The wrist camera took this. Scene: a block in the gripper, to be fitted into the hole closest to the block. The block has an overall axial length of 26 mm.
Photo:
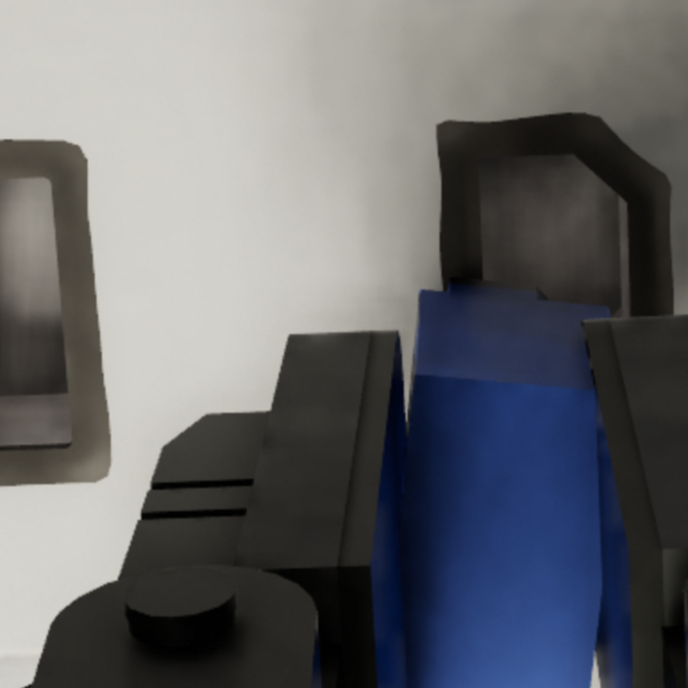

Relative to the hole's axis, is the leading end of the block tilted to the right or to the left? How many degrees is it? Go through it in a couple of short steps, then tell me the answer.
Leading end at (495, 396)
20 mm back along its center line: (500, 511)
If it were straight, that would be at (501, 516)
The difference has a component of 0.8 px to the left
At about 16.6 px/mm, that's 0.8 / 16.6 = 0.0 mm
Its tail end leans asin(0.0 / 20) = 0° that way
Answer: 0°
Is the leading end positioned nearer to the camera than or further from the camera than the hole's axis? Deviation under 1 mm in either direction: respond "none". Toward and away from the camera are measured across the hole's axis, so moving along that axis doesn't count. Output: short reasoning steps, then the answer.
Leading end at (495, 396), hole at (556, 288)
Gap along the axis ≈ 0.7 mm
Pushed straight in, it lands at (495, 393)
Its miss has a component of 99.4 px further from the camera
Scale that way ≈ 13.93 px/mm
Offset = 99.4 / 13.93 = 7.1 mm
Answer: Further
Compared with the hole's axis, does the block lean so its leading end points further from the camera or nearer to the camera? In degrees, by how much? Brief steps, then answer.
If it were straight, the block would be seen about 21° from end-on
It's seen about 20° from end-on
Its tail end leans 21 - 20 = 1° nearer to the camera, so its leading end points further from the camera
Answer: Further, 1°
